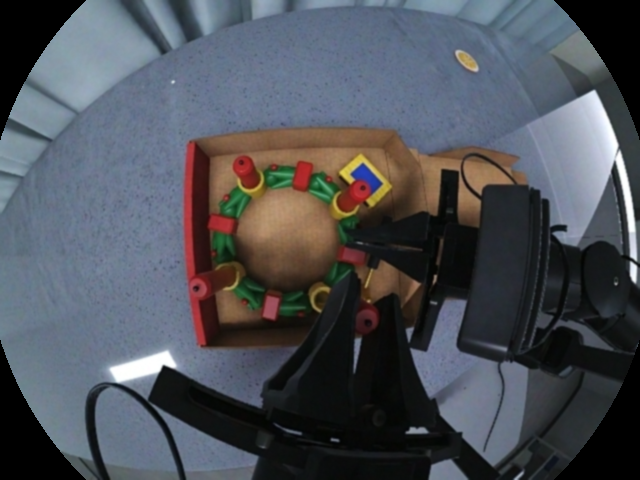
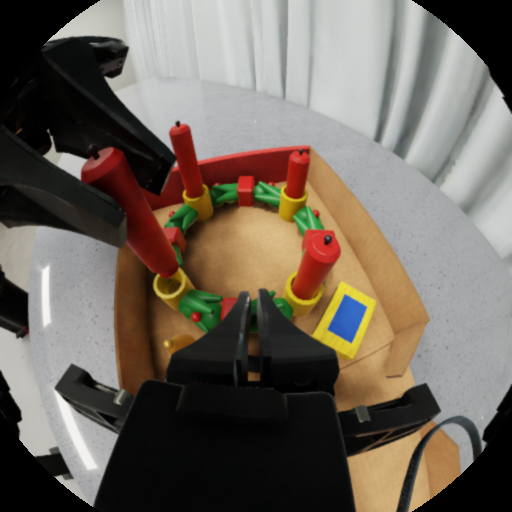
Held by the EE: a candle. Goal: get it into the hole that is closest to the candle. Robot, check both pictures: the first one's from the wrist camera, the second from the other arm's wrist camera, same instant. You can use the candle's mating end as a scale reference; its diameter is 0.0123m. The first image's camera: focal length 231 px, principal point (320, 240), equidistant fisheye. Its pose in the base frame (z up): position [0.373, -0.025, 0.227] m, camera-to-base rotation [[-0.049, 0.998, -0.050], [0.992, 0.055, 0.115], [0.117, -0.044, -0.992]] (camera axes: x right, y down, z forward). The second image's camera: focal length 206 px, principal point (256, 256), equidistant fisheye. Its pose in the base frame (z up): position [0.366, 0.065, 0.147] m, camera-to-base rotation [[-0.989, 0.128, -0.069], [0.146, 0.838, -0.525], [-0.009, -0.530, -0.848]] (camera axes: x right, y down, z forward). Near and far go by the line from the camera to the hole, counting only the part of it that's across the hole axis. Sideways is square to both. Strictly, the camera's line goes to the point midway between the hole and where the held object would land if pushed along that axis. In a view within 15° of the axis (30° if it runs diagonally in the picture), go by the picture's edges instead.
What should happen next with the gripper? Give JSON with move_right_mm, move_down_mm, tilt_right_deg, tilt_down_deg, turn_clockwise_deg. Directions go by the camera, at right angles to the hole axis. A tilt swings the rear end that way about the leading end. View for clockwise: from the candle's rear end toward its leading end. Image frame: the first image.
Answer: {"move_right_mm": -5.8, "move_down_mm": 9.9, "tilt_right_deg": -1, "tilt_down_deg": 0, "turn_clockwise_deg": 0}
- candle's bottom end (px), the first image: (336, 293)
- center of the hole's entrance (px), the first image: (324, 299)
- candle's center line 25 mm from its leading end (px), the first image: (344, 300)
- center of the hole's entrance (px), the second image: (169, 281)
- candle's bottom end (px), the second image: (169, 268)
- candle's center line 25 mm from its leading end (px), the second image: (149, 242)
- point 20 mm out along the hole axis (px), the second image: (156, 266)
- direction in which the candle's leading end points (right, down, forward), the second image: [0.01, 0.51, 0.86]
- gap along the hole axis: 25 mm
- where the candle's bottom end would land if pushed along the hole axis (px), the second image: (183, 287)
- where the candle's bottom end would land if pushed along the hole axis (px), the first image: (331, 288)
